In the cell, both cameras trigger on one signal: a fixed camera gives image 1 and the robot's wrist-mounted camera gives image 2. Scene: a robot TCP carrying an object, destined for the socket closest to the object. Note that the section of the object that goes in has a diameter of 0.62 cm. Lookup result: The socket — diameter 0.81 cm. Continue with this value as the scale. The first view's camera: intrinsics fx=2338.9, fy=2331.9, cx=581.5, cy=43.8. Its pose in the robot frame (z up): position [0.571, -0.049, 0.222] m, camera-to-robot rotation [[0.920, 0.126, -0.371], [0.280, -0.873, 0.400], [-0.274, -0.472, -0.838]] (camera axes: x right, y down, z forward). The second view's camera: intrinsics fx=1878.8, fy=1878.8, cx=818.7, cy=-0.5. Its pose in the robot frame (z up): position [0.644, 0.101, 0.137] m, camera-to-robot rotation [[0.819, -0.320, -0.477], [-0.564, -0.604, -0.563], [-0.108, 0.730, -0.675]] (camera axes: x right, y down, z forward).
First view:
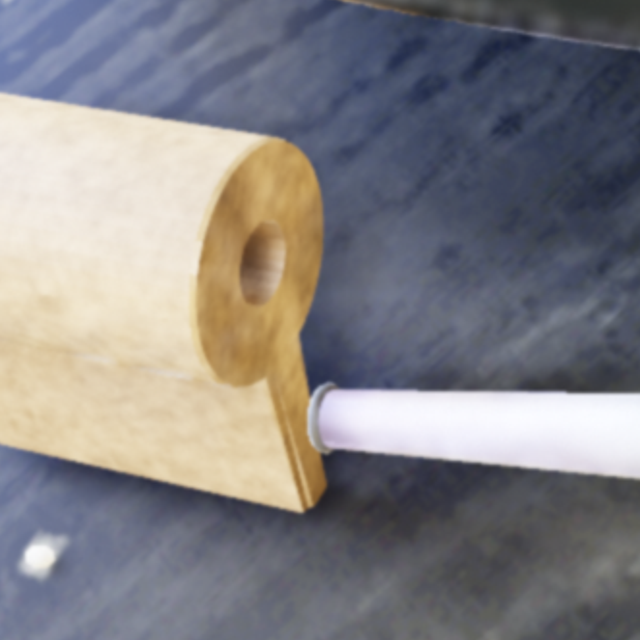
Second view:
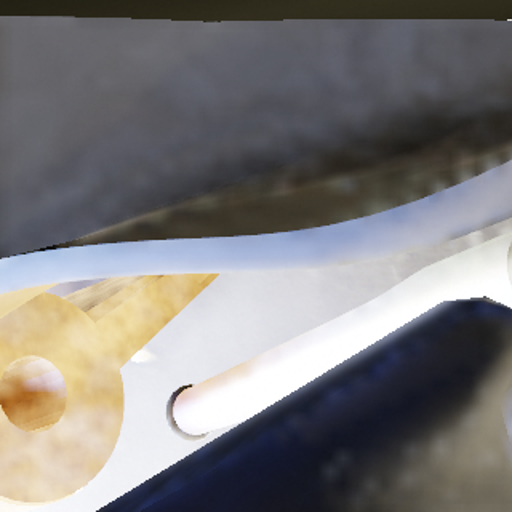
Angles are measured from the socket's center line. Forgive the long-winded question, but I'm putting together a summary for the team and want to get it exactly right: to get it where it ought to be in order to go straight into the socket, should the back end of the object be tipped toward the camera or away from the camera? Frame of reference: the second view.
Away

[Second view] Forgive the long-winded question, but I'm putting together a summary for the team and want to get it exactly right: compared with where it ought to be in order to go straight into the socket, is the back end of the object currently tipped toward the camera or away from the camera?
Toward

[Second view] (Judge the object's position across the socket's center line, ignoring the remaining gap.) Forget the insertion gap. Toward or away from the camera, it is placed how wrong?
Too far away from the camera

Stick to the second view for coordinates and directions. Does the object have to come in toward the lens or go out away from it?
in
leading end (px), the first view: x=322, y=417
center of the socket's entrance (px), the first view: x=262, y=263
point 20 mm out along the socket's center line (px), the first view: x=461, y=300
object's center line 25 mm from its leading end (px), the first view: x=587, y=433
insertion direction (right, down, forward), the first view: [-0.92, -0.13, 0.37]
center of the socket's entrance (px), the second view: x=33, y=394
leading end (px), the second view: x=189, y=413
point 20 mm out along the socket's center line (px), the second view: x=156, y=350
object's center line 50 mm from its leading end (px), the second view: x=486, y=297
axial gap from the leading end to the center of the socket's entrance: 10.0 mm
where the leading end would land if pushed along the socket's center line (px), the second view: x=129, y=433
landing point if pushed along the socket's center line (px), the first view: x=224, y=397
